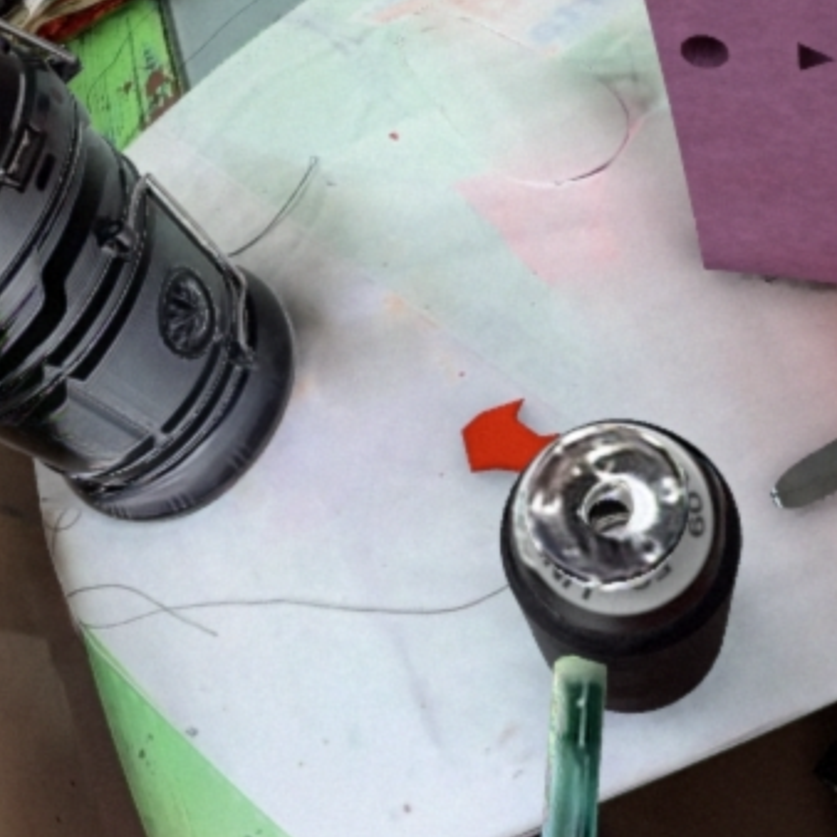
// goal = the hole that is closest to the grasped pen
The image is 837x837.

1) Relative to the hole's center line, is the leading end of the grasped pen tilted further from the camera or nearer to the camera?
further

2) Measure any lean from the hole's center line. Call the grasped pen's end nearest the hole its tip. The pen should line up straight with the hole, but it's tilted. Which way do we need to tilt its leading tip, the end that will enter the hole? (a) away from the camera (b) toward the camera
b

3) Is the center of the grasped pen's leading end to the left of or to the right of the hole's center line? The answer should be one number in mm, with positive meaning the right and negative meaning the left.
-2

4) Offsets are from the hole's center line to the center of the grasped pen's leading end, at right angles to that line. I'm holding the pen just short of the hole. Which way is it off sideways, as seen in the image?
Left.

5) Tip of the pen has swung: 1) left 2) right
1

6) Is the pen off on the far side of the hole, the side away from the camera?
Yes

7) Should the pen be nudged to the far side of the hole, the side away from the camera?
No
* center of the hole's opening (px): [704, 52]
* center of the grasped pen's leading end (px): [580, 659]
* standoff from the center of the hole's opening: 134 mm
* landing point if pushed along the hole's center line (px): [694, 56]
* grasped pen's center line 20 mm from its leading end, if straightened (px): [558, 778]
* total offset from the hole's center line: 3 mm
